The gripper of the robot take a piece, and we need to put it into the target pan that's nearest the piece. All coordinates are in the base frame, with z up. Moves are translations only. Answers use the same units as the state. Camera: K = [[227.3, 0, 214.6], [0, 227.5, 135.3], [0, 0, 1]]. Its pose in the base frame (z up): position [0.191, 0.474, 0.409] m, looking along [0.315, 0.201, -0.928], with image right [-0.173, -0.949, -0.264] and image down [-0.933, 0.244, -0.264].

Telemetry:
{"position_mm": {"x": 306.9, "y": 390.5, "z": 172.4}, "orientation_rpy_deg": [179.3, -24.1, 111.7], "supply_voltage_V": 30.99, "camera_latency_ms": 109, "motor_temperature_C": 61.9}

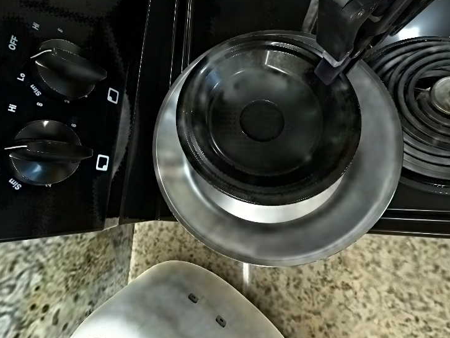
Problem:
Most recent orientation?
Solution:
[179.3, -24.1, 111.7]
